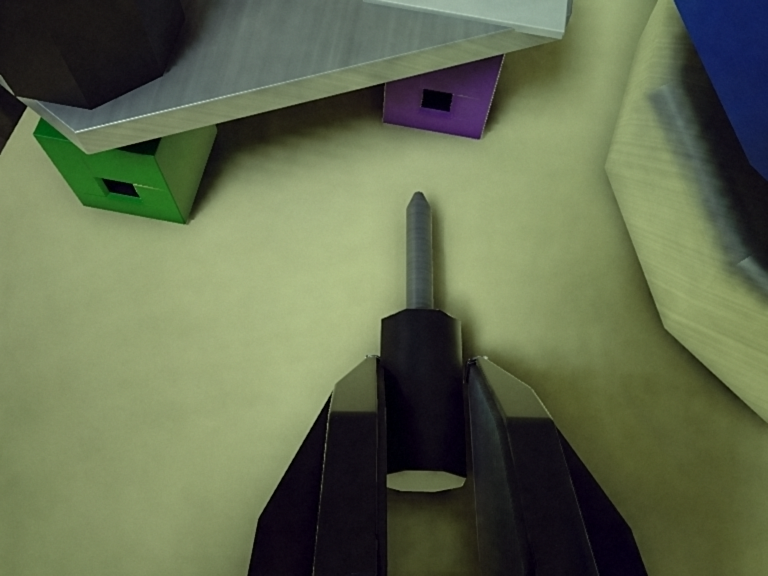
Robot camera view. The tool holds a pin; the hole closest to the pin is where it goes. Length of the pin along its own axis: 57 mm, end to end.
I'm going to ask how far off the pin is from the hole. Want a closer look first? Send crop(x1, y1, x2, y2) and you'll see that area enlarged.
crop(280, 20, 570, 310)
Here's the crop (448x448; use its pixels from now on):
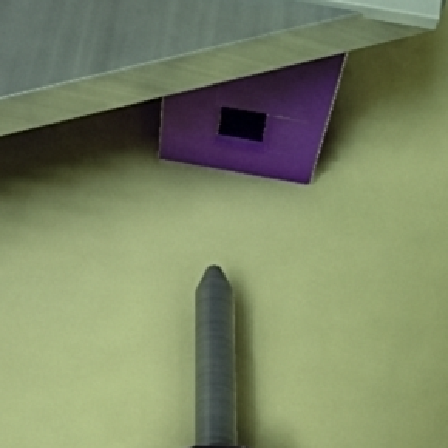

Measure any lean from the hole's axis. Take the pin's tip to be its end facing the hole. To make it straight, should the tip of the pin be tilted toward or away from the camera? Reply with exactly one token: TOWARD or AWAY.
TOWARD

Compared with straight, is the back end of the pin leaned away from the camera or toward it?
Toward the camera

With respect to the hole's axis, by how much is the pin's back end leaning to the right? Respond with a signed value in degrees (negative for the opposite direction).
10

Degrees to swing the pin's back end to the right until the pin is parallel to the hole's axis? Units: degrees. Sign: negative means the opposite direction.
-10

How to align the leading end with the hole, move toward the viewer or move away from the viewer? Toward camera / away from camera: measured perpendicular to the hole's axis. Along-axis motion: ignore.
Toward

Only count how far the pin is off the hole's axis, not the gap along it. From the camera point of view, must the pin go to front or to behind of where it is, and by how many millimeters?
To front, 2 mm

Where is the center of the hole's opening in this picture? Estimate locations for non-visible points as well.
(241, 127)

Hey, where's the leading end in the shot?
(213, 267)

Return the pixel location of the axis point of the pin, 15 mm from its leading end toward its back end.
(214, 366)

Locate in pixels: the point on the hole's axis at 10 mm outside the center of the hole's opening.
(229, 188)

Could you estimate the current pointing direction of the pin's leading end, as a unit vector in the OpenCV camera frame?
[0.02, -0.88, 0.48]

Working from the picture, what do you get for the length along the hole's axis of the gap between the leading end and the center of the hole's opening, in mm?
21 mm

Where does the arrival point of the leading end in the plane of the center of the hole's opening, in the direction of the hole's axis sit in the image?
(239, 138)
